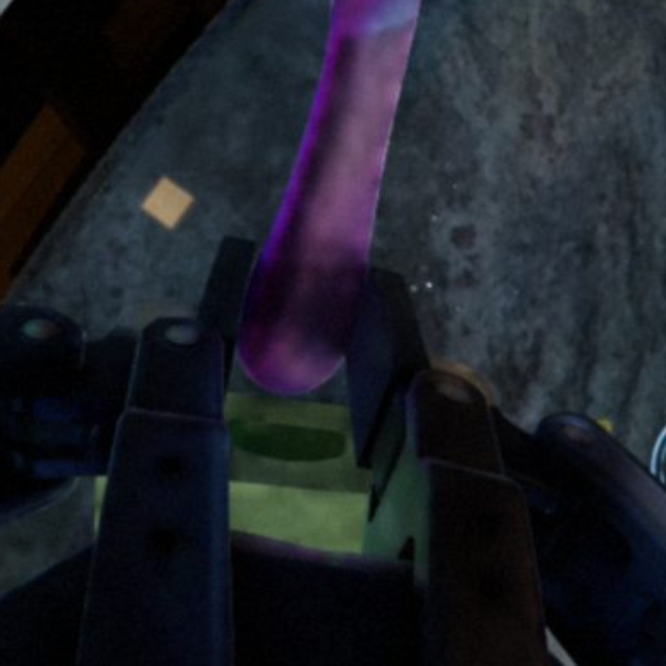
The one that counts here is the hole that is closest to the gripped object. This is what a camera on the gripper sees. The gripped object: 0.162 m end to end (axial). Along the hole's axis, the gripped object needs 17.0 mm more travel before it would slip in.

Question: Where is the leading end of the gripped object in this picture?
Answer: (284, 383)
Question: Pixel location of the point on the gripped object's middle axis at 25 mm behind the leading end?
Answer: (306, 294)
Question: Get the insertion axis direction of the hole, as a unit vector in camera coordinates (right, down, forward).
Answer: [-0.21, 0.86, 0.48]
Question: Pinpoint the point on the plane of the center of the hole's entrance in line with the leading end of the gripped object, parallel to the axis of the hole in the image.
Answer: (269, 442)
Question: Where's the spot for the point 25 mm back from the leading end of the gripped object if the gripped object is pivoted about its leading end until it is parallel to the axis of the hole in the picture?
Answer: (309, 283)
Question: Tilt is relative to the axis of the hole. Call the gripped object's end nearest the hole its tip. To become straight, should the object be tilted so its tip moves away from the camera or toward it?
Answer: It should be tilted so its tip moves toward the camera.
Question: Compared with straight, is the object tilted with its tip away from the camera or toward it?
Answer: It's tilted with its tip away from the camera.
